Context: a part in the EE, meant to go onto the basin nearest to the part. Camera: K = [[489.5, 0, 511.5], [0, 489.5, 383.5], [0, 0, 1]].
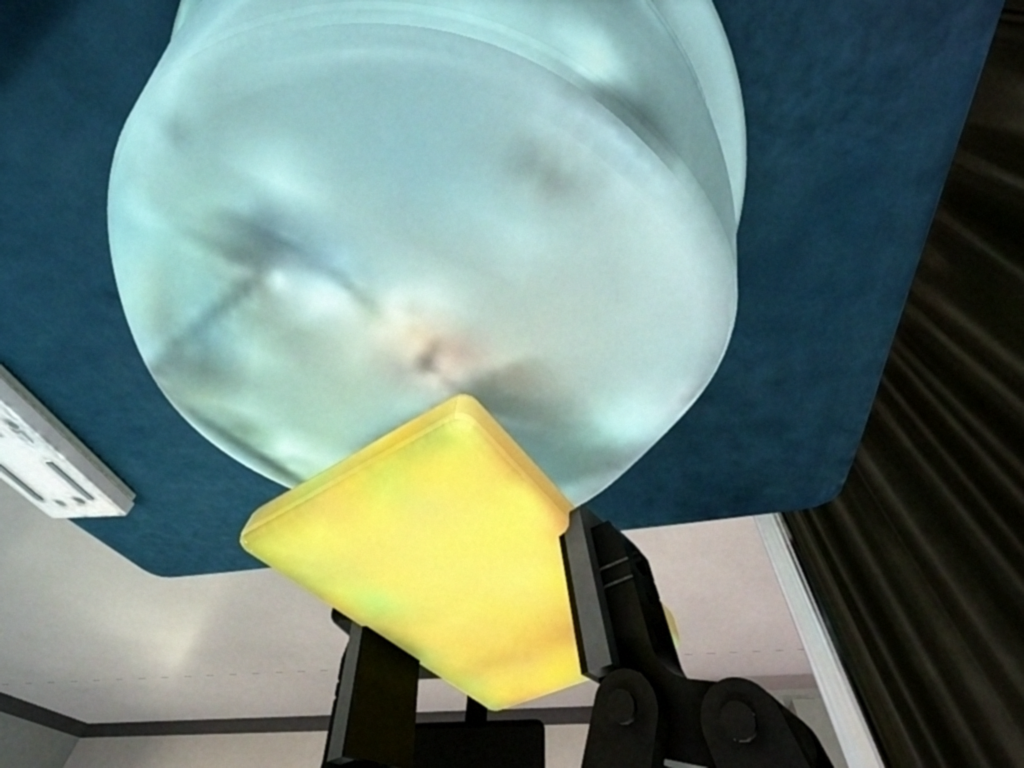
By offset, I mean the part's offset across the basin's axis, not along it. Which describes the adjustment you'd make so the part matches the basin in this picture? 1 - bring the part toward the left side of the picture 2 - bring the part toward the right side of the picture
1
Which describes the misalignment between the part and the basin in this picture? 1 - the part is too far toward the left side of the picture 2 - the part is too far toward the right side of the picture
2
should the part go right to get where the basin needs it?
no
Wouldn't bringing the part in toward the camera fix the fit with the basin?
Yes
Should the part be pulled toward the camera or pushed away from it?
pulled
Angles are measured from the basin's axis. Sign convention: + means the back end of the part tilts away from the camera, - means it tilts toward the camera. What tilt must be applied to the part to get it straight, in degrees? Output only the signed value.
+9
